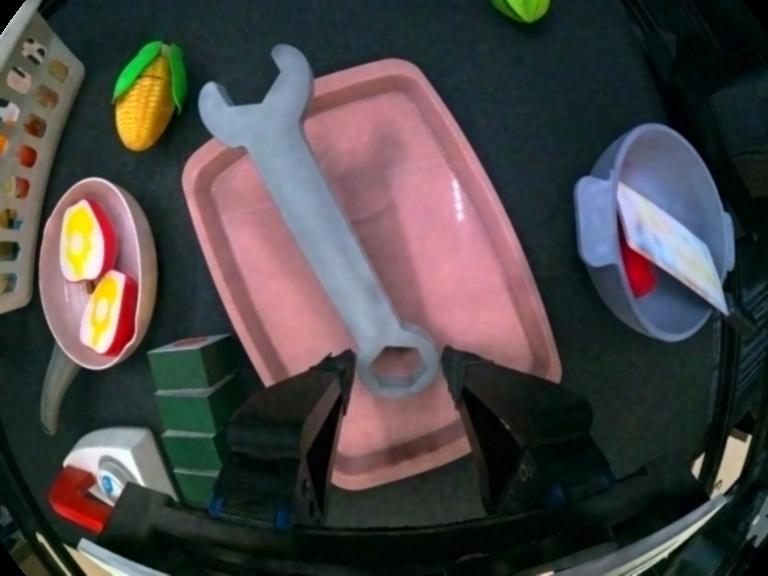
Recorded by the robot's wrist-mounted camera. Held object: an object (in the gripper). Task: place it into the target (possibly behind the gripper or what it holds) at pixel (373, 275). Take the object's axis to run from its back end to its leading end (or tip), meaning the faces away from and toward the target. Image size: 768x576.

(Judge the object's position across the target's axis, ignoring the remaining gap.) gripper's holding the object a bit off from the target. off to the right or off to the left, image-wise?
to the left
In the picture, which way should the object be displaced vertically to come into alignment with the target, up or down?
Down
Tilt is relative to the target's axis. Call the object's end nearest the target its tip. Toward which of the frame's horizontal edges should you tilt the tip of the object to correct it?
Toward the bottom edge
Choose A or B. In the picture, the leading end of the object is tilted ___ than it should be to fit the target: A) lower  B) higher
B
